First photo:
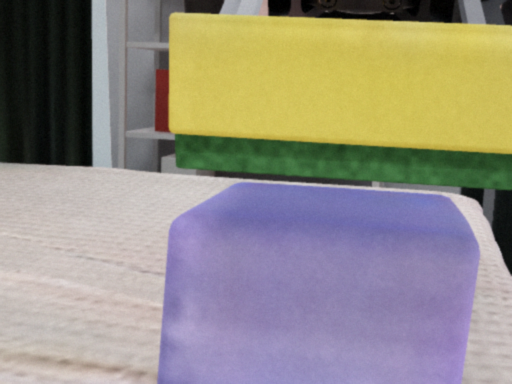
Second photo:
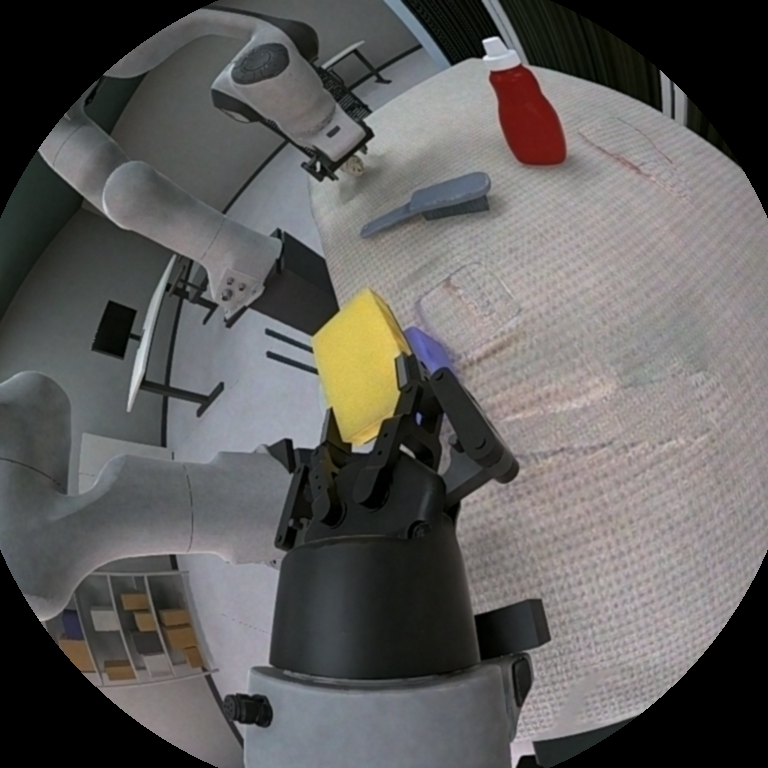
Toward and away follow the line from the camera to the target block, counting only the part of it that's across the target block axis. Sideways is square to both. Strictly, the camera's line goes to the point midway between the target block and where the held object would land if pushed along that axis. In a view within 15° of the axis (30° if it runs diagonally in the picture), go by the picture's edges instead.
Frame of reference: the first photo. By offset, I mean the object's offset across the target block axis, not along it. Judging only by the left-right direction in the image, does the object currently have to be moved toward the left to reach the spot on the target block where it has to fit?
Yes

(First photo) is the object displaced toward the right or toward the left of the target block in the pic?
toward the right

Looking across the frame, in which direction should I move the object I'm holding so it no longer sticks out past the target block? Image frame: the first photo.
To the left.

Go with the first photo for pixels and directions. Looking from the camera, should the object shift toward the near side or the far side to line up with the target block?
Far side

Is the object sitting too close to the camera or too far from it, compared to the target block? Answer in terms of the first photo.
Too close

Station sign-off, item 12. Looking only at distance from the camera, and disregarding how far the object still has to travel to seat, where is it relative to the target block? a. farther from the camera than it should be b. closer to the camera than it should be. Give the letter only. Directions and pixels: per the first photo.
b
